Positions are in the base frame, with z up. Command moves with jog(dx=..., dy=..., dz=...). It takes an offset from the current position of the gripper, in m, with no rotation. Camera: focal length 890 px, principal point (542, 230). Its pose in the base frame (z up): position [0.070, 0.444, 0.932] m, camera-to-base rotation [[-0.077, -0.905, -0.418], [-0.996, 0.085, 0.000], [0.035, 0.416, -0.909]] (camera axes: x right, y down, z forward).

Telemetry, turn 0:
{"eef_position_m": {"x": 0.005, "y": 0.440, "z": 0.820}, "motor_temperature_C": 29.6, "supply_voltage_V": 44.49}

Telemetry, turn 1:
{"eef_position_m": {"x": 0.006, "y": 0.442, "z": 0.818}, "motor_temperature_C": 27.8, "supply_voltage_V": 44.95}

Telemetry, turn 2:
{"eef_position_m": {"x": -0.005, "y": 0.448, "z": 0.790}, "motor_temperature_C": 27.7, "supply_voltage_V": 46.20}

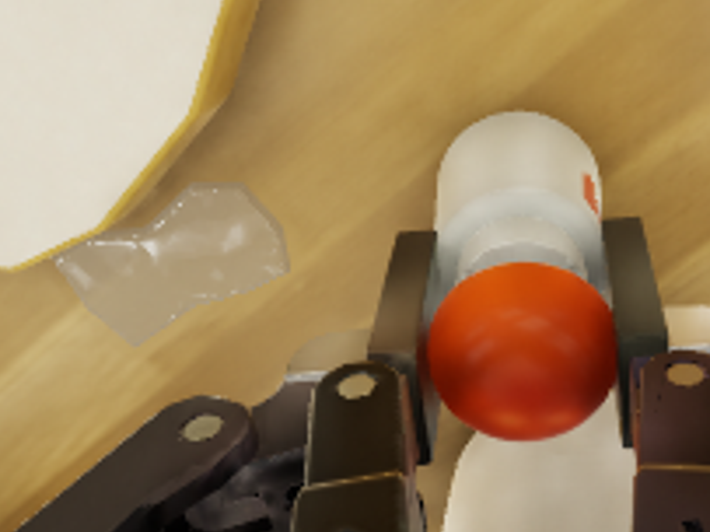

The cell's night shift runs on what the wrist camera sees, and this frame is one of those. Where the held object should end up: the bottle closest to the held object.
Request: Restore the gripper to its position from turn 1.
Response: jog(dx=0.011, dy=-0.006, dz=0.028)

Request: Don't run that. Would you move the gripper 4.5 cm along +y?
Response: jog(dx=0.000, dy=0.045, dz=0.000)

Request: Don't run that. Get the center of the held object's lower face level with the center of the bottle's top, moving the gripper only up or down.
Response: jog(dx=0.000, dy=0.000, dz=-0.007)

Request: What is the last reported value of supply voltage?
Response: 46.20 V
